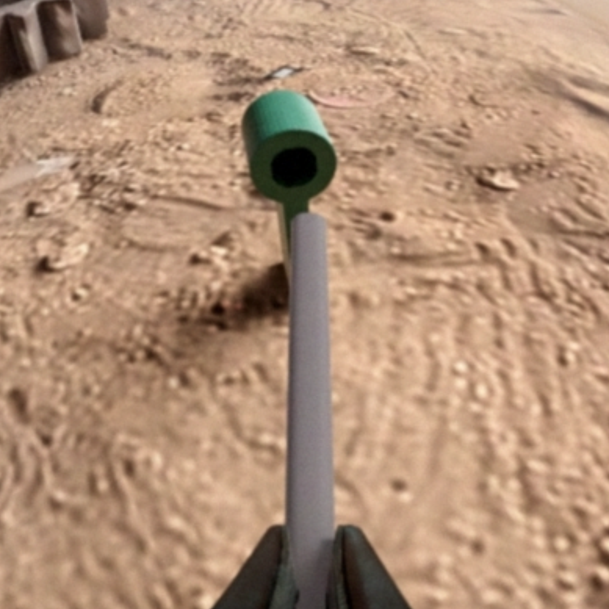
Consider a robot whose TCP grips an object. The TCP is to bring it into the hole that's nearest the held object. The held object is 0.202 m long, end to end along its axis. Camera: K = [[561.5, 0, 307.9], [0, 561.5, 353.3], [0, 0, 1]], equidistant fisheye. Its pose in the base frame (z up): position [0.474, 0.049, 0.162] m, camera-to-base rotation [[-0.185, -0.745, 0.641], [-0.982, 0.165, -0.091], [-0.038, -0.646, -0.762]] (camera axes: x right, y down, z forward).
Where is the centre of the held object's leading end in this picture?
(309, 225)
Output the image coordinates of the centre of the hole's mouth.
(294, 167)
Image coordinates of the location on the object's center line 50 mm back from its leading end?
(309, 383)
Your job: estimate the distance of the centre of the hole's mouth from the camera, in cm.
18.7 cm
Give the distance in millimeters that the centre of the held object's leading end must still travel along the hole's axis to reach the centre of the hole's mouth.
38.5 mm
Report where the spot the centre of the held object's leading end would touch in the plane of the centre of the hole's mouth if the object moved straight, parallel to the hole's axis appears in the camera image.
(286, 157)
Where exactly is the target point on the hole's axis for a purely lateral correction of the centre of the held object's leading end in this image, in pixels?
(317, 237)
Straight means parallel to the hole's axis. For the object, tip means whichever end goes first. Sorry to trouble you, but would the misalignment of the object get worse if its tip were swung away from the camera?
No
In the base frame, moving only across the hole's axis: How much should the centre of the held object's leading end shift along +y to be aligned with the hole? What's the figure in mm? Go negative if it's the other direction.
-2.2
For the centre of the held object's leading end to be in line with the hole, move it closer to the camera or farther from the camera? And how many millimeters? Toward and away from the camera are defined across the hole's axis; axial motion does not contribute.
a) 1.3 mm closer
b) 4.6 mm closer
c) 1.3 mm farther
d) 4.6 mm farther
d
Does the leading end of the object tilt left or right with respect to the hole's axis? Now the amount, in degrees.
Right, 12°
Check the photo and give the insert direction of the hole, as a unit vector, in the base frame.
[1.00, 0.00, 0.00]
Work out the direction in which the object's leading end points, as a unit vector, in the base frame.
[0.98, -0.19, 0.09]
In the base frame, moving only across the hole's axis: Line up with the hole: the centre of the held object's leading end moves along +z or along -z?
-z
